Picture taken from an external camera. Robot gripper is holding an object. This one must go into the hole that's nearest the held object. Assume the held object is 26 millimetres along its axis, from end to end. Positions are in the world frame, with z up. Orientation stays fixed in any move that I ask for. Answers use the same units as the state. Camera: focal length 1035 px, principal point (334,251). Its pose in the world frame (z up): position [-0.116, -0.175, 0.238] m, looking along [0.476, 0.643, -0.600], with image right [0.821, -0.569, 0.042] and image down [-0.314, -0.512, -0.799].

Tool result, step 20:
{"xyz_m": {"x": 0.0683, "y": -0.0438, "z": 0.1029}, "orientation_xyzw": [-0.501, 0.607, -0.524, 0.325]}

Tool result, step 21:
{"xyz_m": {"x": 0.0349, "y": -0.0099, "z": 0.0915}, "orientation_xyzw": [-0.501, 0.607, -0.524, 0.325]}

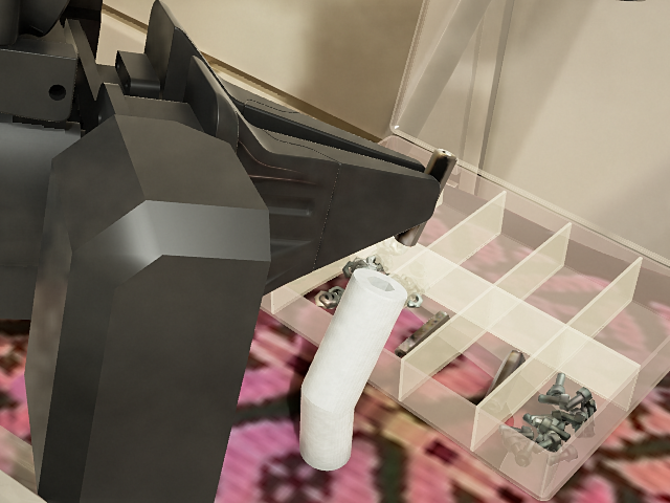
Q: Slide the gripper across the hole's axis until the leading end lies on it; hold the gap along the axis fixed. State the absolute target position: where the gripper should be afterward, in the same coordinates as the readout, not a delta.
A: {"x": 0.0321, "y": -0.0115, "z": 0.0928}
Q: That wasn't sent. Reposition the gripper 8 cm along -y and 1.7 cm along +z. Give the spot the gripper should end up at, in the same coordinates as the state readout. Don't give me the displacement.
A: {"x": 0.0349, "y": -0.0899, "z": 0.1085}
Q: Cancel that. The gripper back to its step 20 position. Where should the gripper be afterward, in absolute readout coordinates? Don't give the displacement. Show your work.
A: Now at {"x": 0.0349, "y": -0.0099, "z": 0.0915}
Move by {"x": 0.0334, "y": -0.0339, "z": 0.0114}
x: 0.0349 + 0.0334 = 0.0683
y: -0.0099 - 0.0339 = -0.0438
z: 0.0915 + 0.0114 = 0.1029
So: {"x": 0.0683, "y": -0.0438, "z": 0.1029}
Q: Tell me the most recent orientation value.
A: [-0.501, 0.607, -0.524, 0.325]
